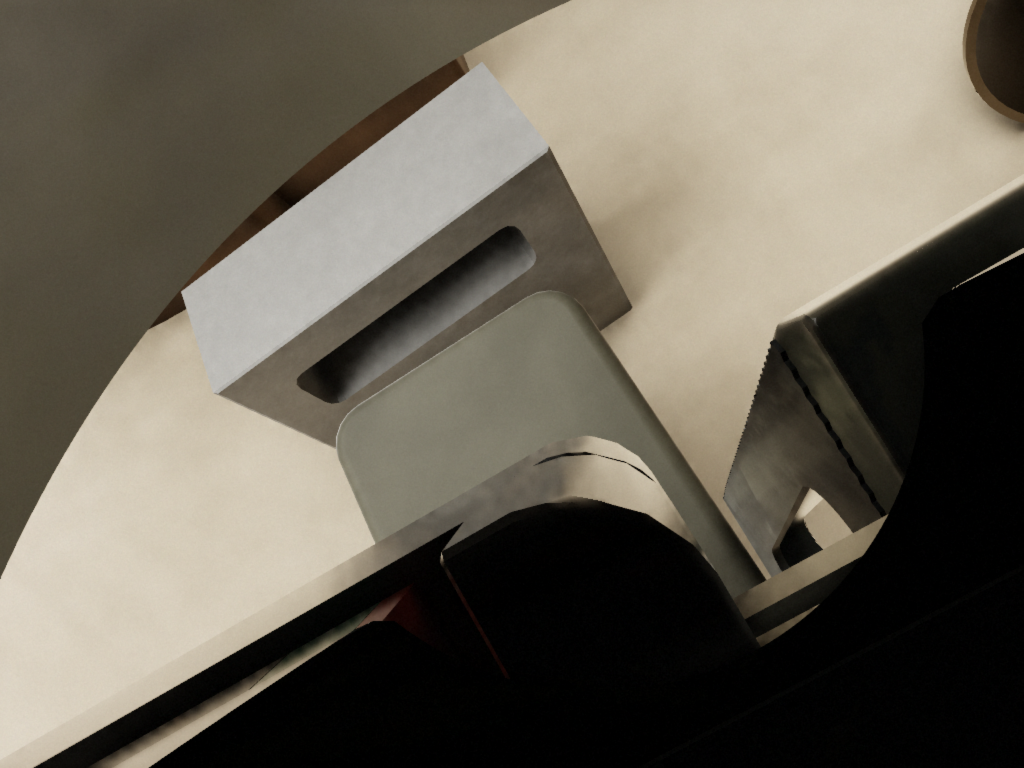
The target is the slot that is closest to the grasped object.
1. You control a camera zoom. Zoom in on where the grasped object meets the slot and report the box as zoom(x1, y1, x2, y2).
zoom(90, 40, 600, 550)
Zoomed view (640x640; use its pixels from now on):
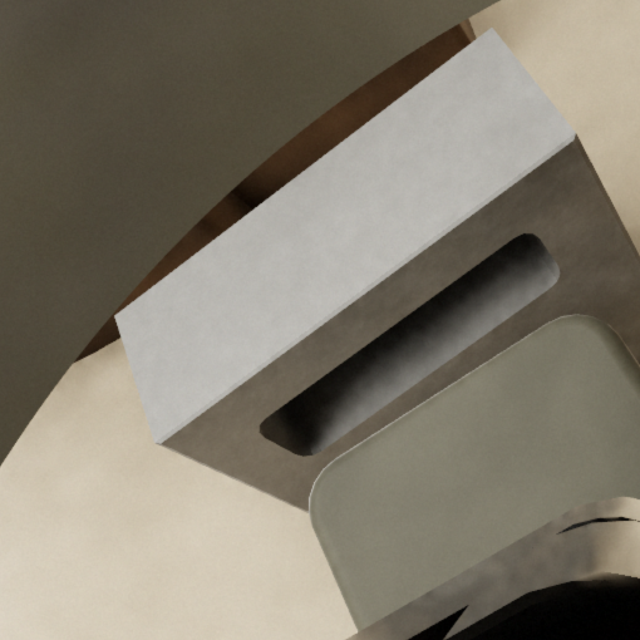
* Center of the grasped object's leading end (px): [450, 400]
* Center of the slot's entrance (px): [411, 351]
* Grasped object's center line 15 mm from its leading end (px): [493, 479]
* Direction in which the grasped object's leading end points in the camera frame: [-0.46, -0.79, 0.41]
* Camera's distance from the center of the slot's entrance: 15.7 cm
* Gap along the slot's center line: 0.017 m
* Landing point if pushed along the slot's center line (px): [408, 323]
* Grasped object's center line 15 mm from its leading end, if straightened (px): [491, 475]
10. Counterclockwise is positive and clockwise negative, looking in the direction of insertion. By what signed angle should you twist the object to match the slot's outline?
+4°
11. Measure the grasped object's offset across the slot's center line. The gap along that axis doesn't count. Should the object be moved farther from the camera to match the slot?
Yes
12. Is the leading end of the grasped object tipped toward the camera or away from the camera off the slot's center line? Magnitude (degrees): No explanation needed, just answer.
5° toward
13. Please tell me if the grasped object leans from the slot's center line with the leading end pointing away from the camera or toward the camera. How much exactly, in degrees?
5° toward
